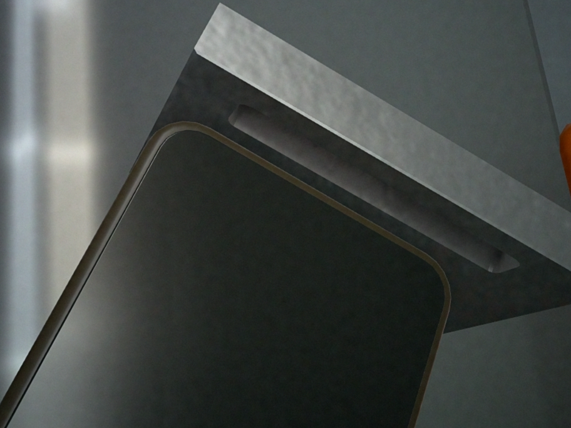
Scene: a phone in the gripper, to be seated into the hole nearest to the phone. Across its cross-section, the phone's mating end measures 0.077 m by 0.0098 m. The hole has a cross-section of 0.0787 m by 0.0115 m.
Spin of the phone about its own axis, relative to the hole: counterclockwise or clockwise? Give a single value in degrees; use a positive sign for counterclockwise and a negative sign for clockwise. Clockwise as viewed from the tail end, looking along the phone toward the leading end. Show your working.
Across its leading end, its midline runs from (187, 121) to (435, 266)
Matched to the hole, that would run from (186, 123) to (436, 265)
So it's rolled about 1° clockwise
Answer: -1
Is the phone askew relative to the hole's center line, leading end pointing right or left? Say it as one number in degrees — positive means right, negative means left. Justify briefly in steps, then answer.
Leading end at (315, 196)
50 mm back along its center line: (227, 406)
If it were straight, that would be at (228, 406)
The difference has a component of 1.3 px left
At about 5.11 px/mm, that's 1.3 / 5.11 = 0.3 mm
Its tail end leans asin(0.3 / 50) = 0° that way
Answer: 0
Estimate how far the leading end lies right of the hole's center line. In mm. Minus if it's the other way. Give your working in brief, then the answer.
Leading end at (315, 196), hole at (376, 193)
Gap along the axis ≈ 10.0 mm
Pushed straight in, it lands at (330, 161)
Its miss has a component of 54.7 px left
Scale that way ≈ 4.28 px/mm
Offset = 54.7 / 4.28 = 12.8 mm
Answer: -12.8
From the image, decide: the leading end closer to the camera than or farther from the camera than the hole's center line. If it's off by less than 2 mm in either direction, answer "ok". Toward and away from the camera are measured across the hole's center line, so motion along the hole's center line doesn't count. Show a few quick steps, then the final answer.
Leading end at (315, 196), hole at (376, 193)
Gap along the axis ≈ 10.0 mm
Pushed straight in, it lands at (330, 161)
Its miss has a component of 14.0 px closer to the camera
Scale that way ≈ 2.11 px/mm
Offset = 14.0 / 2.11 = 6.6 mm
Answer: Closer
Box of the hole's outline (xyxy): [225, 101, 525, 274]
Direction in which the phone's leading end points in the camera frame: [0.38, -0.82, 0.42]
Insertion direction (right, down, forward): [0.38, -0.82, 0.42]
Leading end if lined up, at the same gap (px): (363, 229)
